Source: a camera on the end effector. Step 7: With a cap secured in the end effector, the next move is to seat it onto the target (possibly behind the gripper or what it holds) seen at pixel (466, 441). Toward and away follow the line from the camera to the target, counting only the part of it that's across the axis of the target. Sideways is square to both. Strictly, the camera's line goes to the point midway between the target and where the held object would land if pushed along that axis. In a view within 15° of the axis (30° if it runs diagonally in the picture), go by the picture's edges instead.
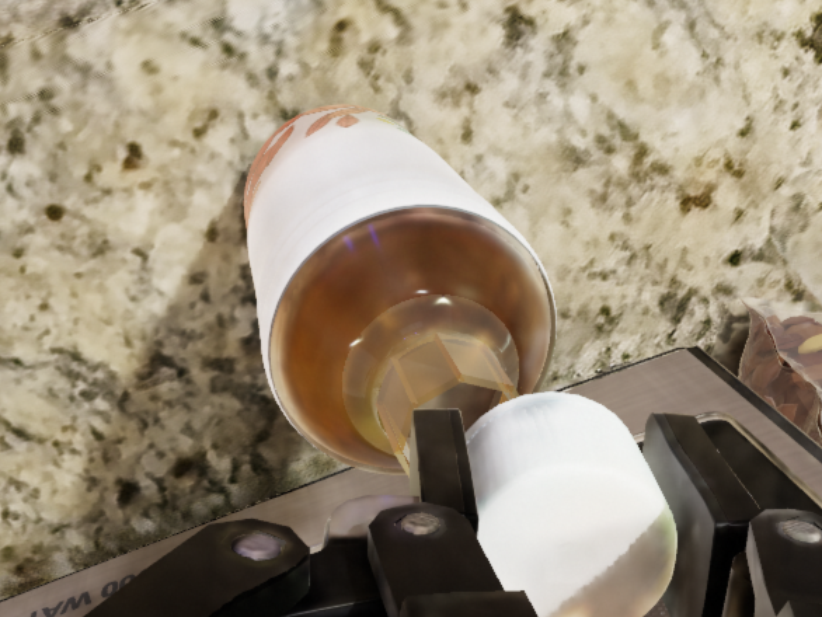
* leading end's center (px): (545, 479)
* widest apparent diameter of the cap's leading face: 194 px
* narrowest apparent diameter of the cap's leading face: 168 px
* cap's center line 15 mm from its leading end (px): (558, 530)
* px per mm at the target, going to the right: 5.8
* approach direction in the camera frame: [-0.16, -0.39, 0.91]
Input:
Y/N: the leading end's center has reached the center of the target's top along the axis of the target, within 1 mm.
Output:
no
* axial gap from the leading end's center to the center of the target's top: 20 mm
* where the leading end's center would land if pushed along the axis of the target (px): (511, 427)
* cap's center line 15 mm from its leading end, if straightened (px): (575, 527)
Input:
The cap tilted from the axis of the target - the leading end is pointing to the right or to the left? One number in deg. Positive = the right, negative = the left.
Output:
9
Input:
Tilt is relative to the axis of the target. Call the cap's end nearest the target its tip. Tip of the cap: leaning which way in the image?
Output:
Right
